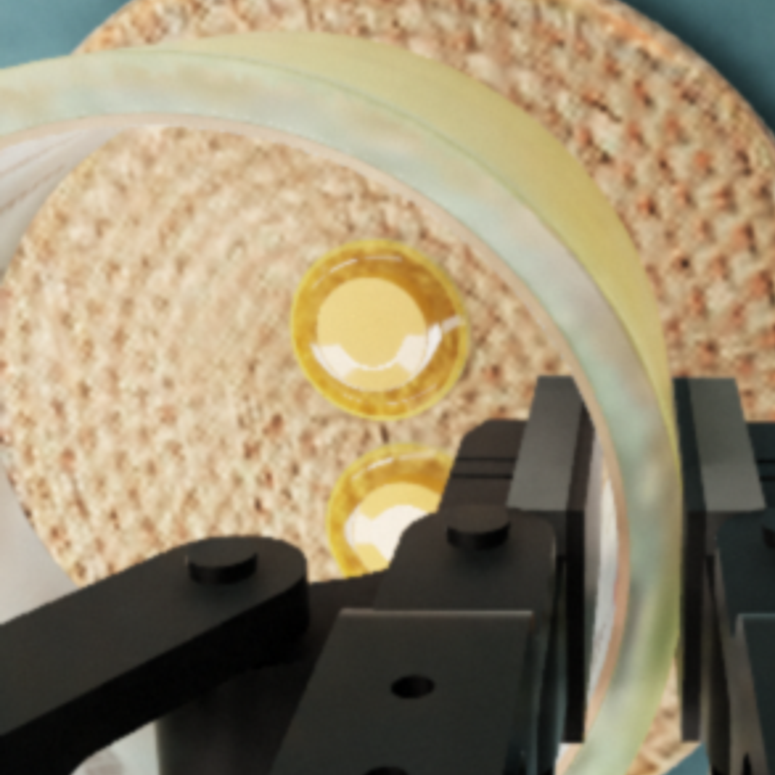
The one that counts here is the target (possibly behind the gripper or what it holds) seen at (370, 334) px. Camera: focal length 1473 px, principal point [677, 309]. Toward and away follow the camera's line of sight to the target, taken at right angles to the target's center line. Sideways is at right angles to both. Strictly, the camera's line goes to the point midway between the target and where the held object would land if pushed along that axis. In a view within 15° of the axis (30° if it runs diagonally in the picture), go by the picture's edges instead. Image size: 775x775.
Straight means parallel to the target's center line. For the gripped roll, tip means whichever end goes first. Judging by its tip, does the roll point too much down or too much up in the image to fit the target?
up
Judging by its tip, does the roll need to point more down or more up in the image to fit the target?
down
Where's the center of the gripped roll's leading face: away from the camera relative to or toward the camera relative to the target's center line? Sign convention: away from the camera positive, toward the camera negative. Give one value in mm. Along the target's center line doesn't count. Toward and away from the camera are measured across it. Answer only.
-12.6
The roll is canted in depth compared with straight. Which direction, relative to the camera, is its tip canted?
Away from the camera
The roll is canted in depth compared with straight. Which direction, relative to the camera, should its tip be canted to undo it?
Toward the camera
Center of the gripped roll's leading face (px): [307, 398]
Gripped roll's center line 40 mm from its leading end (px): [220, 512]
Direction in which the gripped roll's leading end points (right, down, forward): [-0.04, -0.22, 0.98]
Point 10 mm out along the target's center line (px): [347, 348]
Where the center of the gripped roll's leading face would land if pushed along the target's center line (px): [444, 312]
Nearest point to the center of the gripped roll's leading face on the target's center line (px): [214, 425]
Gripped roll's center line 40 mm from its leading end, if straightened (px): [143, 501]
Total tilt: 10.9 degrees
